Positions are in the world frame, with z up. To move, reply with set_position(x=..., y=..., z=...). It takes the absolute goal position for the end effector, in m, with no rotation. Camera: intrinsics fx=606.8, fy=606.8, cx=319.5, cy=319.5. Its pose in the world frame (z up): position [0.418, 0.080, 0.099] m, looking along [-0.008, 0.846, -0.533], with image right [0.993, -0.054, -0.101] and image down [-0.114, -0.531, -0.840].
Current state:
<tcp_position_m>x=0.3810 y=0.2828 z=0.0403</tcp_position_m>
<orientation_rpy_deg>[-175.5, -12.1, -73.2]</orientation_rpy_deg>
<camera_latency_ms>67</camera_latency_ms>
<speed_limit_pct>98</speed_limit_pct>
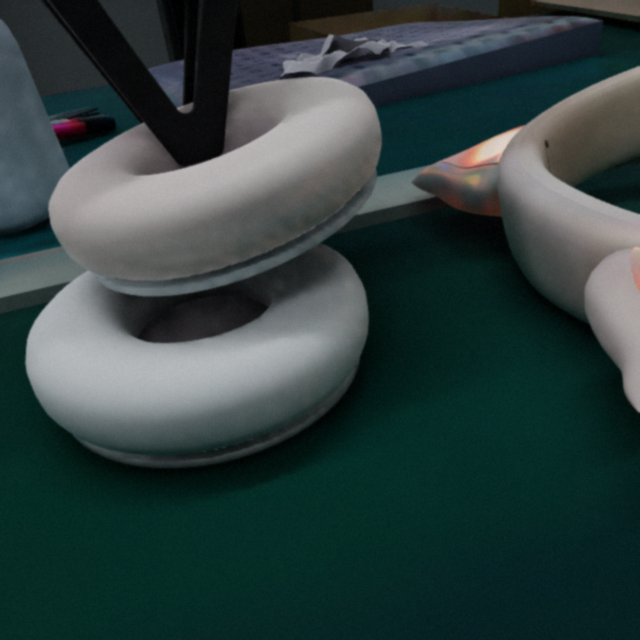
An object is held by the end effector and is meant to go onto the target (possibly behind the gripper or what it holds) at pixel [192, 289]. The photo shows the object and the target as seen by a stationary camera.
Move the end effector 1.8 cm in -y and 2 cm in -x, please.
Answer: set_position(x=0.3610, y=0.2648, z=0.0403)

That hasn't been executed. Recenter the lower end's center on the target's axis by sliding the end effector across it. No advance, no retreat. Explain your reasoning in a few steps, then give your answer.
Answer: Now at x=0.3810 y=0.2828 z=0.0403
Move by x=-0.0120 y=-0.0249 z=0.0000
x: 0.3810 - 0.0120 = 0.3690
y: 0.2828 - 0.0249 = 0.2579
z: 0.0403 + 0.0000 = 0.0403
Answer: set_position(x=0.3690, y=0.2579, z=0.0403)
